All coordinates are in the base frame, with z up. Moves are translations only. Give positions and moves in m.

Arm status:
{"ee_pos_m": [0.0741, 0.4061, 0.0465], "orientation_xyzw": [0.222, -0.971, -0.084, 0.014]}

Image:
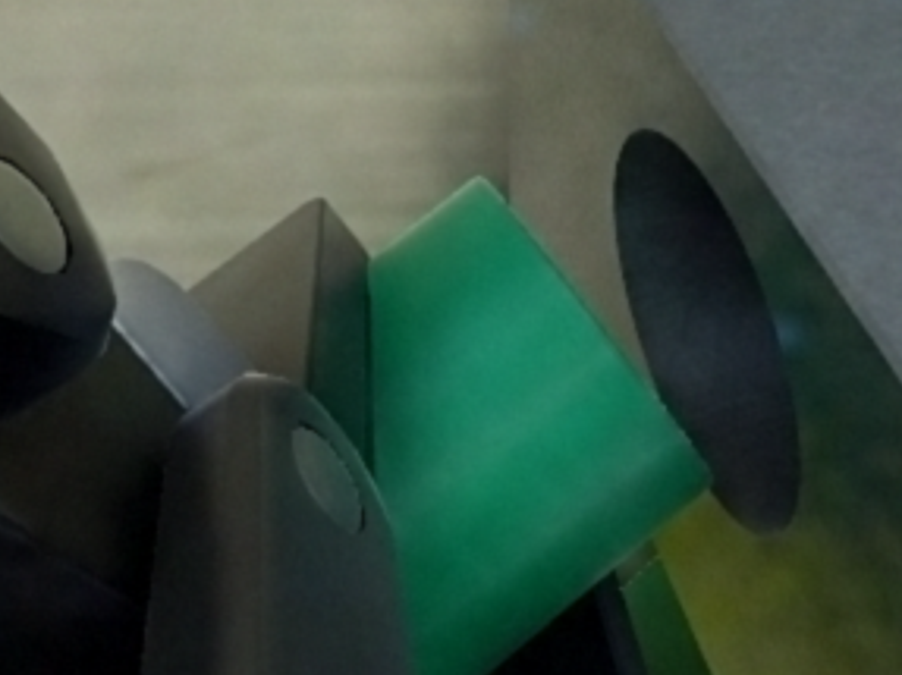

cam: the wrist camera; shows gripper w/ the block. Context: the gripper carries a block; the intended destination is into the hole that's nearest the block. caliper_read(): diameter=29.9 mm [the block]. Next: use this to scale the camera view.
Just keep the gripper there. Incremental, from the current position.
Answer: [0.0000, 0.0000, 0.0000]
